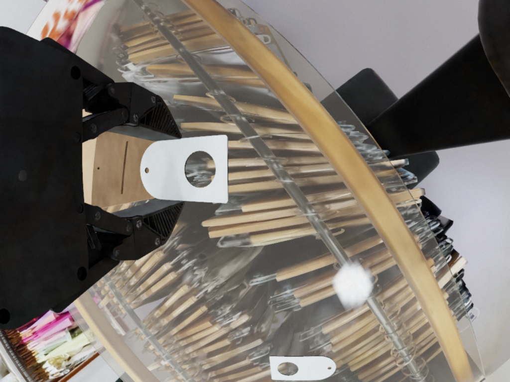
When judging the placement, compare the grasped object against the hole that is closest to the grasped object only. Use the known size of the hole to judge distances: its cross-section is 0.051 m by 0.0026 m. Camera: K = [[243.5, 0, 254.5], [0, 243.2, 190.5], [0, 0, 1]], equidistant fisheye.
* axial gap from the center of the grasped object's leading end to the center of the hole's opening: 21.7 mm
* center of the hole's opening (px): (124, 167)
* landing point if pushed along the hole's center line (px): (123, 167)
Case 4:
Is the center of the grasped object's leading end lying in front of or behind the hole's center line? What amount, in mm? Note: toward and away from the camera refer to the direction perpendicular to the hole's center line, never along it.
in front, 0.3 mm
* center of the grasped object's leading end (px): (140, 170)
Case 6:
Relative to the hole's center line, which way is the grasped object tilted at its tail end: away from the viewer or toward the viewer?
toward
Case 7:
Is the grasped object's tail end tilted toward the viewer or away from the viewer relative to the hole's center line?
toward
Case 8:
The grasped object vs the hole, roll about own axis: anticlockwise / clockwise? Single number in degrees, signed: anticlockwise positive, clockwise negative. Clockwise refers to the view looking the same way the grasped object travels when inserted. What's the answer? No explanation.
1
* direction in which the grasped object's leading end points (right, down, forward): [-0.95, -0.03, 0.32]
